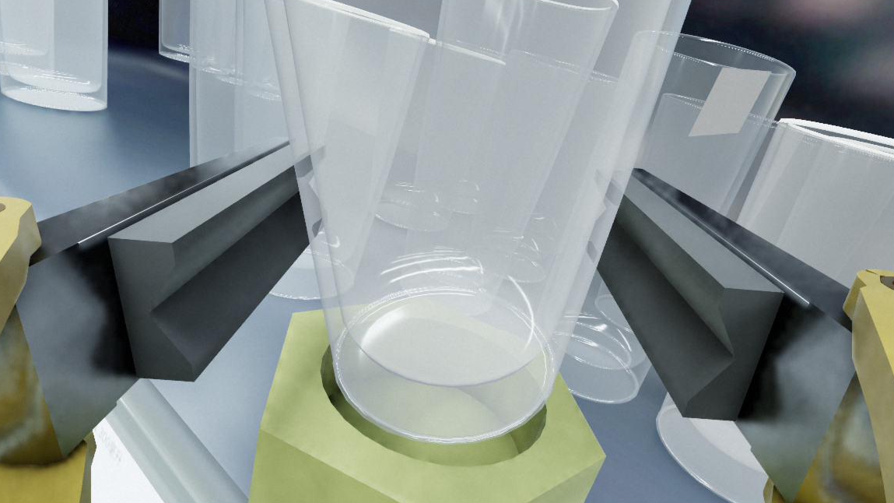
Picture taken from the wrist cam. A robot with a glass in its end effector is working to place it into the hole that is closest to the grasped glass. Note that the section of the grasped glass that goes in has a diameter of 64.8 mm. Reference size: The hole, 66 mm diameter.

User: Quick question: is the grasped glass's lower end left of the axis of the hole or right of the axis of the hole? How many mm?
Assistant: right, 0.6 mm
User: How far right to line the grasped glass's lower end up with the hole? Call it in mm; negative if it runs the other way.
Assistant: -0.6
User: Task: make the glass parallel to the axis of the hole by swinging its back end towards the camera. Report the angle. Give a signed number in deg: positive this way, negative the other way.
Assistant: -12
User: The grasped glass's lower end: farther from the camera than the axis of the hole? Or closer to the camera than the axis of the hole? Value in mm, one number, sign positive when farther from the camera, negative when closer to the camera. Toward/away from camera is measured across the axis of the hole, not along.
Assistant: -0.3
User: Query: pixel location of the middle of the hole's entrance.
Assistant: (437, 377)
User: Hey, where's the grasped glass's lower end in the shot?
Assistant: (446, 355)
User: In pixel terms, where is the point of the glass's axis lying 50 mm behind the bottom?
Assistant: (459, 195)
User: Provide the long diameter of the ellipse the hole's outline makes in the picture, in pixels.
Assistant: 231 px
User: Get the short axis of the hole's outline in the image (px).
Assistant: 138 px
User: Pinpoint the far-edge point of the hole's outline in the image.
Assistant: (453, 325)
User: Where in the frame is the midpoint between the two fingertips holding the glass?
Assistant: (459, 188)
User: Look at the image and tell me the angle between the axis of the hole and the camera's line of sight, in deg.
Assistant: 55°
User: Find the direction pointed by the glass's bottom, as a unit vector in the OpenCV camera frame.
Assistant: [-0.08, 0.84, 0.54]
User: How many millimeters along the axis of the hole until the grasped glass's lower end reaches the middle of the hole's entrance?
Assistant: 8.1 mm
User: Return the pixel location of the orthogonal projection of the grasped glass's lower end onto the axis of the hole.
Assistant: (444, 354)
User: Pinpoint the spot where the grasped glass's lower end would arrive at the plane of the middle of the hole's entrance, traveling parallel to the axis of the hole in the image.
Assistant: (439, 378)
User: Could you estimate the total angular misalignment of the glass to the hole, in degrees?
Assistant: 15°
